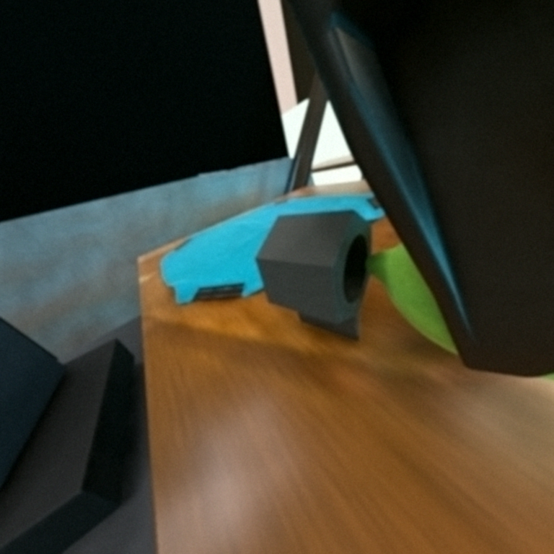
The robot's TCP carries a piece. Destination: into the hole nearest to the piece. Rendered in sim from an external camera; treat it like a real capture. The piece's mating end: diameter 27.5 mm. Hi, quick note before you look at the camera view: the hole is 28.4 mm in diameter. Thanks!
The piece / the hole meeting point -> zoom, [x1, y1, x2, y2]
[310, 180, 450, 320]
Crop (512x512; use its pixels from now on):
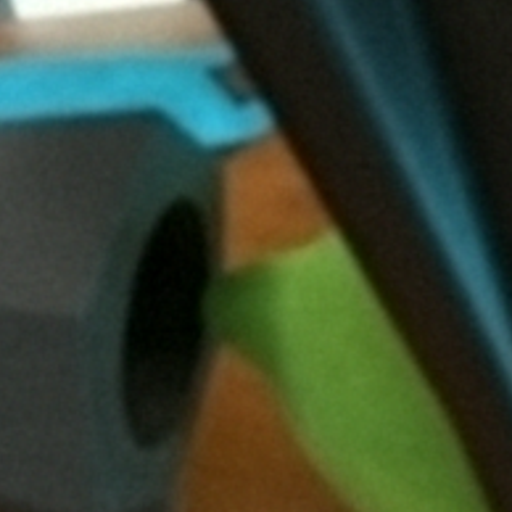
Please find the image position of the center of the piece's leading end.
(203, 297)
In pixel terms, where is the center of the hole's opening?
(170, 326)
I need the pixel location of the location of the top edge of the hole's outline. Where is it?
(189, 196)
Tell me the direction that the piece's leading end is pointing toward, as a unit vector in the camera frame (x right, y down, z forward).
[-0.81, -0.26, 0.53]
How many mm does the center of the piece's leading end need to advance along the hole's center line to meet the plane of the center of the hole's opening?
1.5 mm
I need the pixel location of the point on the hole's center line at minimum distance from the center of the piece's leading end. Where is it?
(184, 327)
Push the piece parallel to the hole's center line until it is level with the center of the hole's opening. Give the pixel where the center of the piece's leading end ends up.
(189, 296)
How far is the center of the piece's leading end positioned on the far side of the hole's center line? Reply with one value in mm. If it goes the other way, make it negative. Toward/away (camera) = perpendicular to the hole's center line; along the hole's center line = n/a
5.2
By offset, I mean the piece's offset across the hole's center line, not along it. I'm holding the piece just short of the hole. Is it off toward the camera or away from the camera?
It's off away from the camera.
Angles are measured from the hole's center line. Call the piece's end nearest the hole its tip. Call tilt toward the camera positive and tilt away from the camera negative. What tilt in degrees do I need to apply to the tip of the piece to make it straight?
-6°
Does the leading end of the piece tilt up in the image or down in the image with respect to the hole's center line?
up
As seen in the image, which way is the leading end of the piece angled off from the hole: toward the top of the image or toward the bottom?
top
